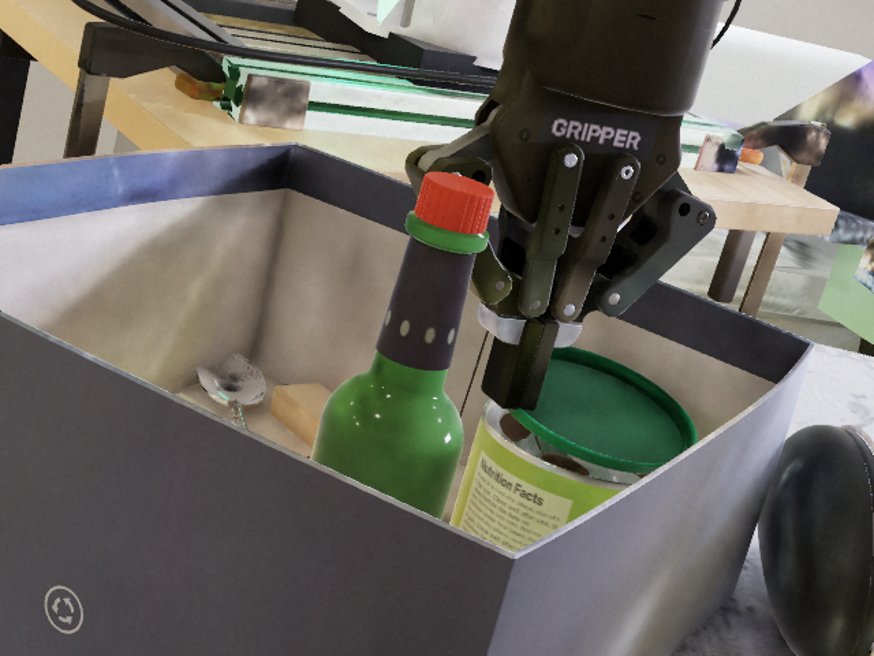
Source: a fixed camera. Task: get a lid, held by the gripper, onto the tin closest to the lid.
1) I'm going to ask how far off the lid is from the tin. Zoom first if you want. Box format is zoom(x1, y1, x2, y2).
zoom(350, 236, 770, 656)
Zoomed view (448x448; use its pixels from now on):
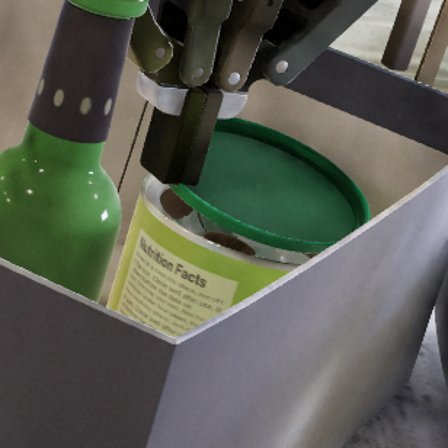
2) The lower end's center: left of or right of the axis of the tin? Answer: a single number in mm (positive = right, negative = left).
-0.4
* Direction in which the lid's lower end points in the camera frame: [-0.32, 0.84, 0.43]
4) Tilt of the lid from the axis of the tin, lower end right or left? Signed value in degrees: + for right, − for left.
-5.8
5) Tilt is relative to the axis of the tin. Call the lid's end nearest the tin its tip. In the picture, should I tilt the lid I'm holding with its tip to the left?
No
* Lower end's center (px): (257, 188)
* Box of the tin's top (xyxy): [142, 165, 360, 266]
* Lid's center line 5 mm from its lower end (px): (262, 177)
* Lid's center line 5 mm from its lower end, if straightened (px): (261, 176)
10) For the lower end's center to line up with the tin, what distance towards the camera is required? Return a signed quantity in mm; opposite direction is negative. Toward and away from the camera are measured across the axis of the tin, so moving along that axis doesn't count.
1.1
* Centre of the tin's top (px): (250, 213)
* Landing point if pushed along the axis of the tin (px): (250, 212)
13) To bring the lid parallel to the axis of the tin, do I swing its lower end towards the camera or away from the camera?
Towards
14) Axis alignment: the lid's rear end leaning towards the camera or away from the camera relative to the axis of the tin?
Towards
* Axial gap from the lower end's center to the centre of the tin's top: 10.0 mm
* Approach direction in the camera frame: [-0.25, 0.92, 0.31]
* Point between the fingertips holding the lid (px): (167, 175)
